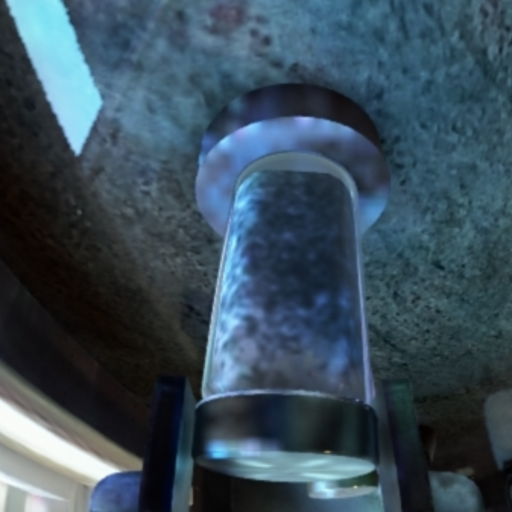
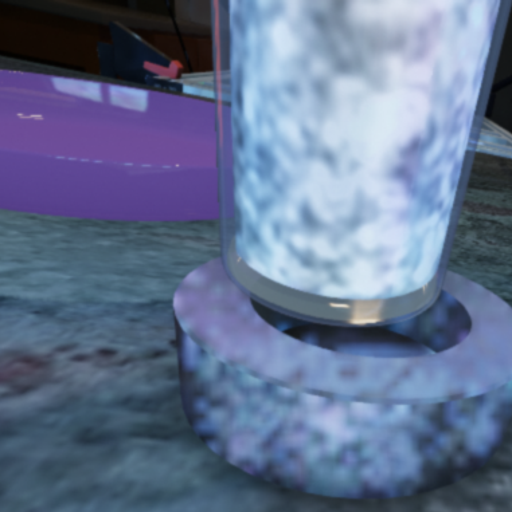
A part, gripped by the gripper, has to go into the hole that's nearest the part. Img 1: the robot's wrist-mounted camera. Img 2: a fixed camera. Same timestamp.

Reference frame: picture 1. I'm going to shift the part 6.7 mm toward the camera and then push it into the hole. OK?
No. That move goes the wrong way. Tilt the part's back end 5° right, pivoting on its leading end. Shift the part 6.7 mm away from the camera. Then slide it straight in.
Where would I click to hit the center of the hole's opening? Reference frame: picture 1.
[293, 197]
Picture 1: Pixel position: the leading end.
[295, 192]
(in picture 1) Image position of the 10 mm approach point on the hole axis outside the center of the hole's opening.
[294, 218]
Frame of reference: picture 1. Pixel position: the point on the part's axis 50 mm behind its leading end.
[289, 322]
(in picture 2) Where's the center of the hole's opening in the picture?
[365, 302]
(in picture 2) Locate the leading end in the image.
[335, 276]
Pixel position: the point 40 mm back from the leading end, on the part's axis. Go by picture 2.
[360, 44]
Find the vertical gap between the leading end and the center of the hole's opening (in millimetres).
4.1 mm
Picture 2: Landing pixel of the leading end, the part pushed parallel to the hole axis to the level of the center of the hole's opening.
[333, 294]
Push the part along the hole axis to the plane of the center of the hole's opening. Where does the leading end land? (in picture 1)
[294, 184]
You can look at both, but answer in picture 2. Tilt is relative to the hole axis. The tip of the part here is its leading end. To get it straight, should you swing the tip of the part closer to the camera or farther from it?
closer
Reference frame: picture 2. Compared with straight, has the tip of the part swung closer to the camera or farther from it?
farther
